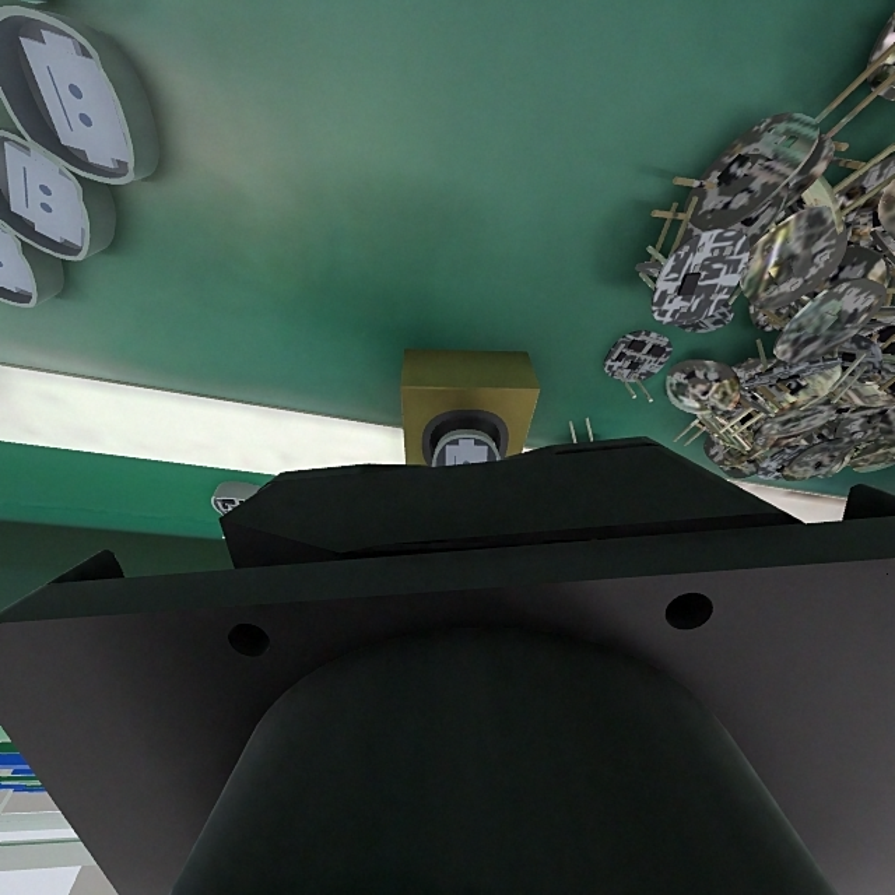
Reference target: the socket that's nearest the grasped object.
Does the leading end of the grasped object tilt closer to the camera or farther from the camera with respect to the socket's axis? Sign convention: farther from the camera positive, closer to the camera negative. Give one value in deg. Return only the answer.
32

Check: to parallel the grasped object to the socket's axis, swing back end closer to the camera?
no
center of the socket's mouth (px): (464, 446)
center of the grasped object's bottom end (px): (466, 465)
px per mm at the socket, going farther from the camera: 1.7
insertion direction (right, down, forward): [-0.03, -0.72, 0.69]
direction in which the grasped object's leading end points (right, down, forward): [0.04, -0.25, 0.97]
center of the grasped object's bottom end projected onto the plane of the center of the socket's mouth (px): (464, 447)
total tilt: 32°
